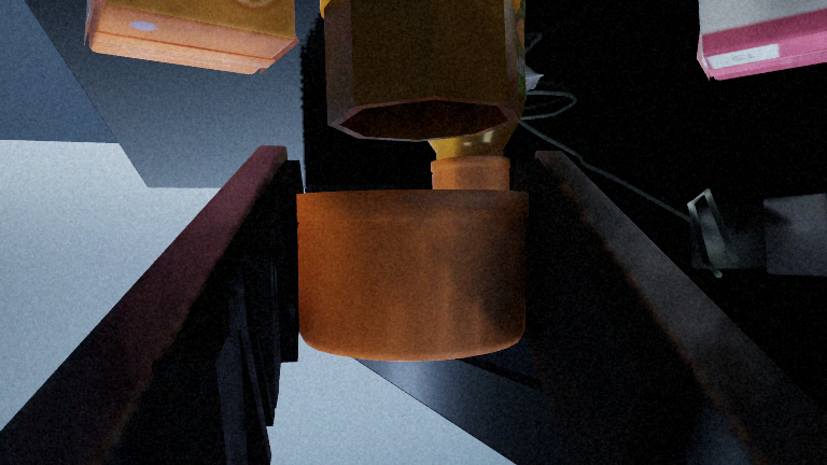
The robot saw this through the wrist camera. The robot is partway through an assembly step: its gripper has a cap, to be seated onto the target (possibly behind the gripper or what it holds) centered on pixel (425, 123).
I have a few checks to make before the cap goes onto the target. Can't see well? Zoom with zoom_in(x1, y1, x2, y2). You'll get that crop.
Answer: zoom_in(250, 0, 650, 400)
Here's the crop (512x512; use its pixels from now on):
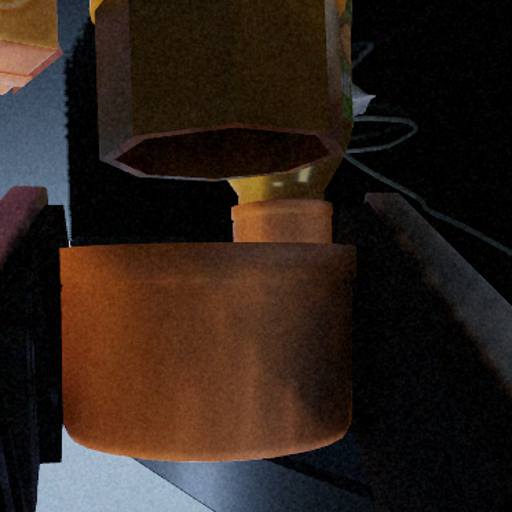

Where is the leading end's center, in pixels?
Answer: [205, 249]

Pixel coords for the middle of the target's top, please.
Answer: [224, 158]

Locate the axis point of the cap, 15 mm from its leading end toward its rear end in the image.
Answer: [207, 391]

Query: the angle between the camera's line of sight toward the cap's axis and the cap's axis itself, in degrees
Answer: 88°

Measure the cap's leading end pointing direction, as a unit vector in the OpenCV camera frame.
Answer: [-0.01, -1.00, -0.03]

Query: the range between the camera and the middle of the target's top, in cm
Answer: 7.8 cm

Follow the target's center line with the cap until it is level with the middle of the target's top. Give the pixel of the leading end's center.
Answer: [202, 159]

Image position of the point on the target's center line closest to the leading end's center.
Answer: [227, 248]

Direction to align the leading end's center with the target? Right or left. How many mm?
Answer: Right, 2.3 mm

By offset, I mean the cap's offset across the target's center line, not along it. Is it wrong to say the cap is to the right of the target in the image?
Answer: Yes

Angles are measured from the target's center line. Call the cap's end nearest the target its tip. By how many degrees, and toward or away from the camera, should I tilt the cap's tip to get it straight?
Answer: 3 degrees, away from the camera.

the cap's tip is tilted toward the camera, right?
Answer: yes

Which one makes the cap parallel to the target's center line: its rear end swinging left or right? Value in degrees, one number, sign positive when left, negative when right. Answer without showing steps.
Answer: -1

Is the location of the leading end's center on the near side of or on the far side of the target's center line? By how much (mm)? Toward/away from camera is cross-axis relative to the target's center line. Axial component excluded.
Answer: Far side, 0.2 mm

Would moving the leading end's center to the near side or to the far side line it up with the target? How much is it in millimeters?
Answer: Near side, 0.2 mm
